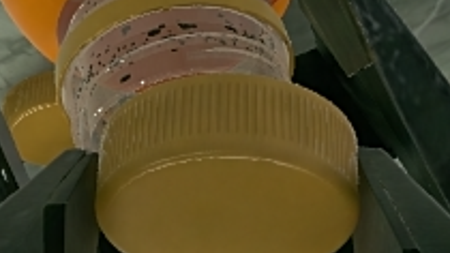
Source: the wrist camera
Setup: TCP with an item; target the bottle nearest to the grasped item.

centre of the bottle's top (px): [188, 134]
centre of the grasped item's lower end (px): [229, 152]
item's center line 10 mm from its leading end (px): [228, 207]
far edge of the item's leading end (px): [240, 216]
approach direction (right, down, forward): [-0.22, -0.76, 0.61]
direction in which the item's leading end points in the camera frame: [-0.02, -0.76, 0.65]
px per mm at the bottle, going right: 6.2
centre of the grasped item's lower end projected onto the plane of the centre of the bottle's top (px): [222, 124]
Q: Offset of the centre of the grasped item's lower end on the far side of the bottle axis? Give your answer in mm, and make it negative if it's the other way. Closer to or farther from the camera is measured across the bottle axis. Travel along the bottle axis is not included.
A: -1
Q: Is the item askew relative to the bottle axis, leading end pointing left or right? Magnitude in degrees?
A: right, 11.9°
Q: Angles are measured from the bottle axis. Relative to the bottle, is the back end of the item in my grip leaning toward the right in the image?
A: No
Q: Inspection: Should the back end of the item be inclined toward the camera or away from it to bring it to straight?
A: The back end should be inclined 2.2° away from the camera.
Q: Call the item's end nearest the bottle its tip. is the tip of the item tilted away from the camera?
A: yes
